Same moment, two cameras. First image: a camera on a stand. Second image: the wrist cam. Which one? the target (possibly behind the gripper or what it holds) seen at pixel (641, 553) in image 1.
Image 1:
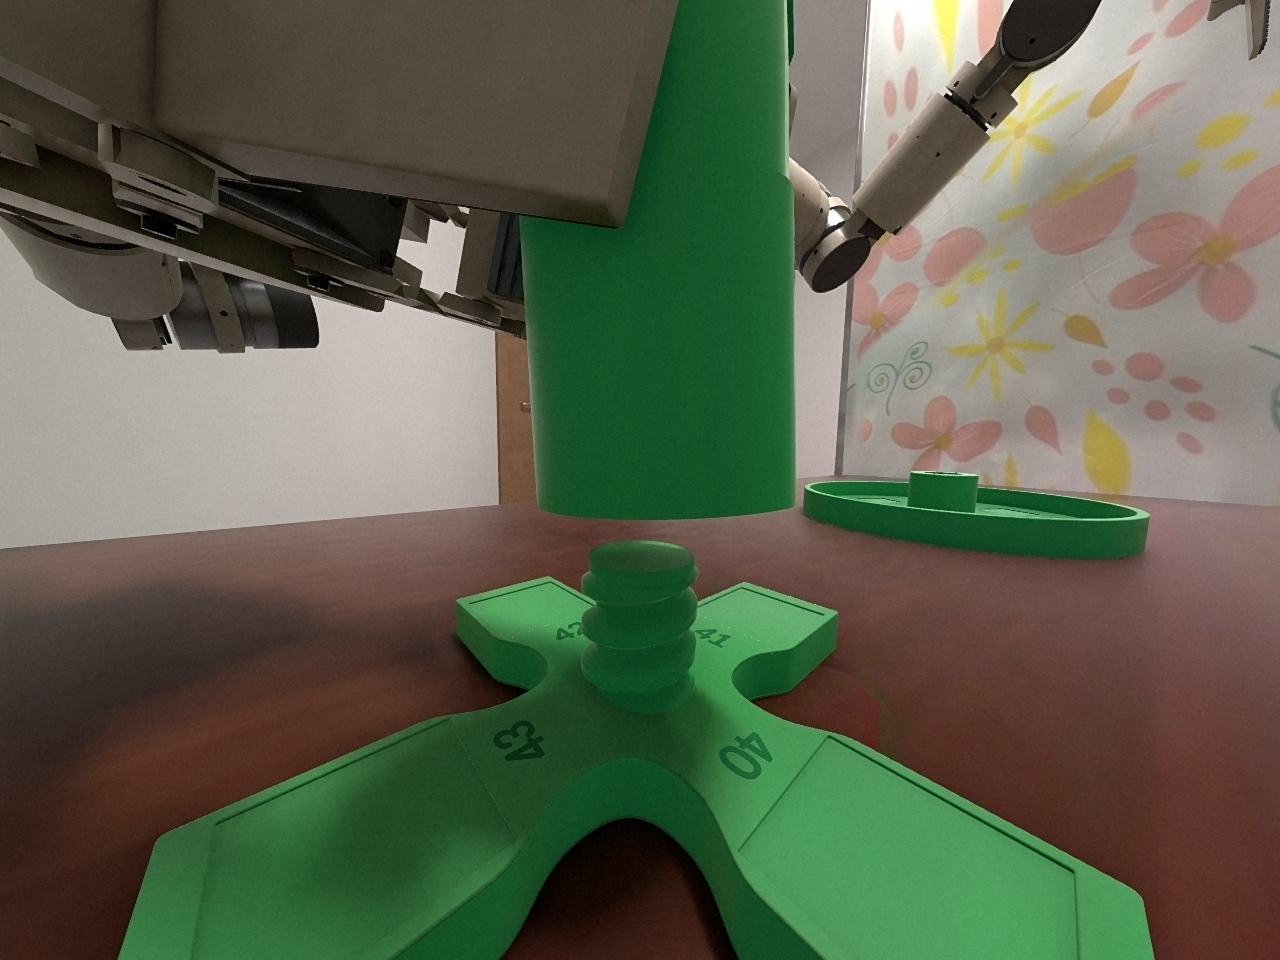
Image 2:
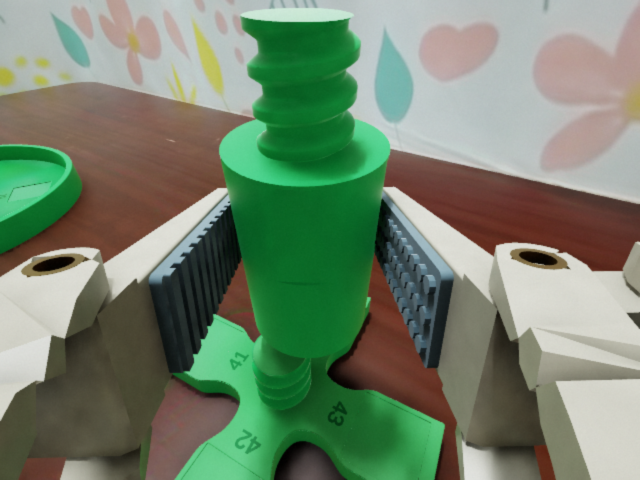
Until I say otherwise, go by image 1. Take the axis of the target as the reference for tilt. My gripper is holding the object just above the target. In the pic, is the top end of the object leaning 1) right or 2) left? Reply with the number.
2

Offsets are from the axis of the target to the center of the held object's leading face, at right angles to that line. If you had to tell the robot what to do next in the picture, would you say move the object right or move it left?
I'd say move it left.

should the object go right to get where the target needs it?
no

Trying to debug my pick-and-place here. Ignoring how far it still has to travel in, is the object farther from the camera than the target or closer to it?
Closer
